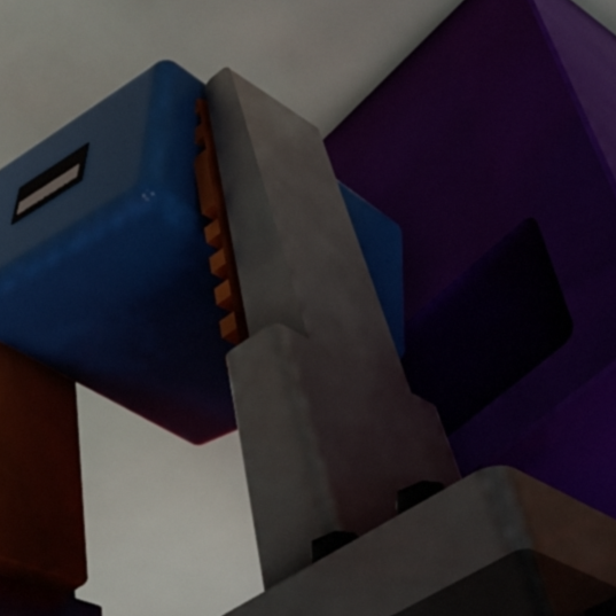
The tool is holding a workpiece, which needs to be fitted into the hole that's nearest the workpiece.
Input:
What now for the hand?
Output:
Tilt the workpiece's tail end 8.5° further from the camera, pivoting on its leading end. Turn it 14.3° anticlockwise, as seen from its tail end. Move the workpiece 7 mm toward the top of the picture and 11 mm nearer to the camera. Then slide it straight in.
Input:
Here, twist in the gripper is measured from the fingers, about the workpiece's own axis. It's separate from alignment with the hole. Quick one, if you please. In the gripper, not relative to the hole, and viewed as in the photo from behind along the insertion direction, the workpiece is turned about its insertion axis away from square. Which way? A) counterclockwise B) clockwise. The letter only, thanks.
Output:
B
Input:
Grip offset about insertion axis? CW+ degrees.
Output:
+10.8°
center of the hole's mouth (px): [443, 360]
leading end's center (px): [305, 344]
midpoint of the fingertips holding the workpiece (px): [127, 215]
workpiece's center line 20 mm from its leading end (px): [197, 276]
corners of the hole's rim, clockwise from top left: [336, 382], [533, 211], [576, 334], [352, 512]
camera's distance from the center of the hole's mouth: 17.3 cm
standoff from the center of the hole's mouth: 12 mm
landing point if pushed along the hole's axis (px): [375, 384]
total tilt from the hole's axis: 8.6°
